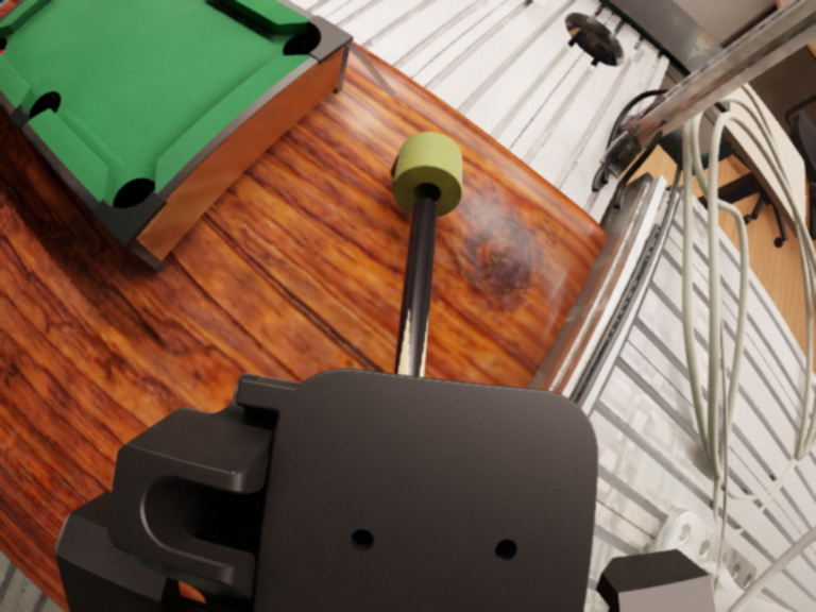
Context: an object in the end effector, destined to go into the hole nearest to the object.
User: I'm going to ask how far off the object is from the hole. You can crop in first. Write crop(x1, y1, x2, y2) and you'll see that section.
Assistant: crop(380, 130, 490, 240)
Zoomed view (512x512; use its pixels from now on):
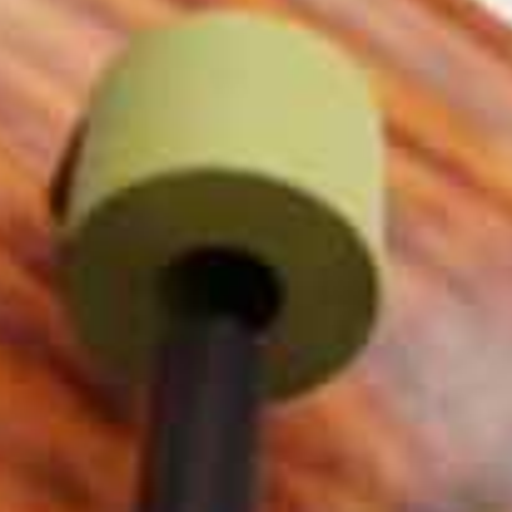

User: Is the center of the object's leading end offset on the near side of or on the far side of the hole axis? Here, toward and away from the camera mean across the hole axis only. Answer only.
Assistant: Far side

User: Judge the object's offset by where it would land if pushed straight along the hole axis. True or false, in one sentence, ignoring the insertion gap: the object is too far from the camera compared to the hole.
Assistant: True, it is too far from the camera.
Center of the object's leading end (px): (210, 346)
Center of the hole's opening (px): (219, 295)
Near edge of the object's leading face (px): (213, 308)
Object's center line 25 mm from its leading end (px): (199, 459)
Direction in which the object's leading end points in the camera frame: [0.09, -0.81, 0.58]
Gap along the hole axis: 9 mm
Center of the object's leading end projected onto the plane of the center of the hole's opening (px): (213, 308)
